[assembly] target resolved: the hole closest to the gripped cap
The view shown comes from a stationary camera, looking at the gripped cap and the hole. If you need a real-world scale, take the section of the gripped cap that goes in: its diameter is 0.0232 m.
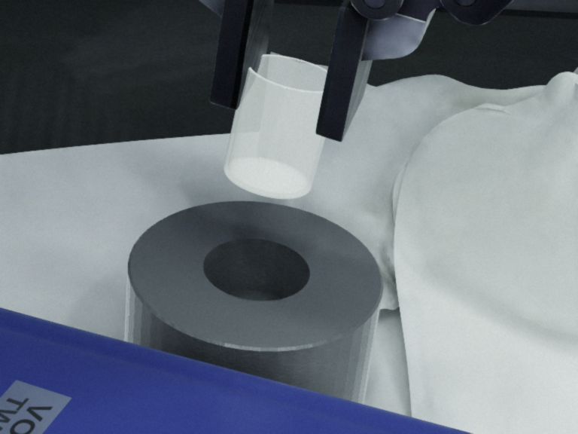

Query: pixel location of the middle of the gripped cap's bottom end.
(266, 179)
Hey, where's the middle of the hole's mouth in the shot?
(256, 268)
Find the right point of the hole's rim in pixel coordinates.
(310, 274)
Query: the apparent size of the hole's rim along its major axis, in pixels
107
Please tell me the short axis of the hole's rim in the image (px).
61
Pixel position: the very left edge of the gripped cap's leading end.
(222, 169)
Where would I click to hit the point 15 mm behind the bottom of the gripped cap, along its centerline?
(280, 125)
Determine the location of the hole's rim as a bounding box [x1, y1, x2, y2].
[203, 238, 309, 300]
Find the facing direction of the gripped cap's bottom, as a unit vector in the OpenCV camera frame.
[-0.23, 0.88, 0.41]
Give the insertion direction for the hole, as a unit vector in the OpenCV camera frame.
[-0.10, 0.84, 0.54]
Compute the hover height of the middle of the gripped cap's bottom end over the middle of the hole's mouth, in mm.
27.2
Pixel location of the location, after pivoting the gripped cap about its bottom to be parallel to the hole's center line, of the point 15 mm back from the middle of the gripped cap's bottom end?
(272, 127)
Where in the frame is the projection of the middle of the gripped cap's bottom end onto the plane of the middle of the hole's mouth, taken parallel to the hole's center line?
(257, 268)
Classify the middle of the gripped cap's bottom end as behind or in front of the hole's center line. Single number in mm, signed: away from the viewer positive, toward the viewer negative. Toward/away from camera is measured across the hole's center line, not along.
0.1
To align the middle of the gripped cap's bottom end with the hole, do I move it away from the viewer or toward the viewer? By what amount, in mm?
0.1 mm toward
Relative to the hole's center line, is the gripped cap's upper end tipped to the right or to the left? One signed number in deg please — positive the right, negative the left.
7
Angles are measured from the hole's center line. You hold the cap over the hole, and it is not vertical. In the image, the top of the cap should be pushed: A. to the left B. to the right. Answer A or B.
A
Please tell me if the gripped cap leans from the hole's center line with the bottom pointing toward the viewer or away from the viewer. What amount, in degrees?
8° toward
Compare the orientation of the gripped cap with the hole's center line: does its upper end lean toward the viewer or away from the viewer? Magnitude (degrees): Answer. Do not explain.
8° away
